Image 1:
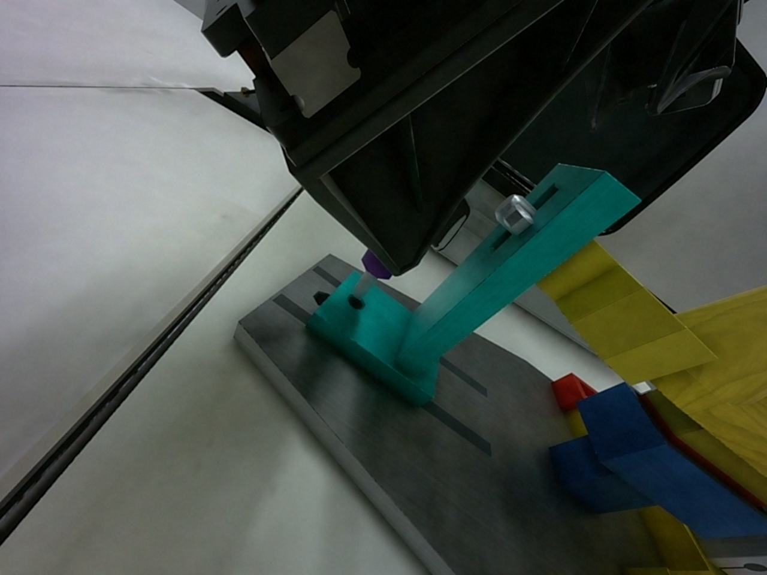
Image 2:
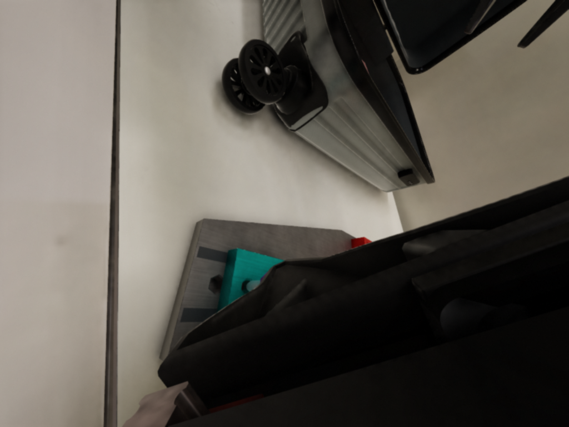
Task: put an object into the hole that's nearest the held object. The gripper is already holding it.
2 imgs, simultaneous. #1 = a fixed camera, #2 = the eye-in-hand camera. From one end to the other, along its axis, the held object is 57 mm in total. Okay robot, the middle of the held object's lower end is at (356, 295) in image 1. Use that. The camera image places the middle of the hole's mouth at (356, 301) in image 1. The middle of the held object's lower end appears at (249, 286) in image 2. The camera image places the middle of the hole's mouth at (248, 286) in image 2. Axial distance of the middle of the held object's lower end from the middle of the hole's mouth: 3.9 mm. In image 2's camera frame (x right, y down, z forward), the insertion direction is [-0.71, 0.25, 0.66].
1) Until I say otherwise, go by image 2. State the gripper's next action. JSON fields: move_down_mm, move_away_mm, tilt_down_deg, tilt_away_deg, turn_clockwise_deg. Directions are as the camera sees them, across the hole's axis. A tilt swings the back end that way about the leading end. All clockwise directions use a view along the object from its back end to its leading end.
{"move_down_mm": 0.1, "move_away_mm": 1.8, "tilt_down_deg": 0, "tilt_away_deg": 0, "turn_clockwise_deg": 0}
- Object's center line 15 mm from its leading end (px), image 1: (369, 278)
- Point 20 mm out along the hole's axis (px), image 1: (373, 279)
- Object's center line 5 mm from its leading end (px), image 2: (253, 286)
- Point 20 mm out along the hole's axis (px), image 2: (265, 286)
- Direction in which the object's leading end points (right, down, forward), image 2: [-0.70, 0.24, 0.67]
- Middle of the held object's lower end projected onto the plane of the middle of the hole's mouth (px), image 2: (245, 286)
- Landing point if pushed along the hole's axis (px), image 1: (353, 299)
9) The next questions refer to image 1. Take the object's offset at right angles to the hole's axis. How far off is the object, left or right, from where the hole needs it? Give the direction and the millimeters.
1.8 mm left
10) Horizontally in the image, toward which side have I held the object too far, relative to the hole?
The left.
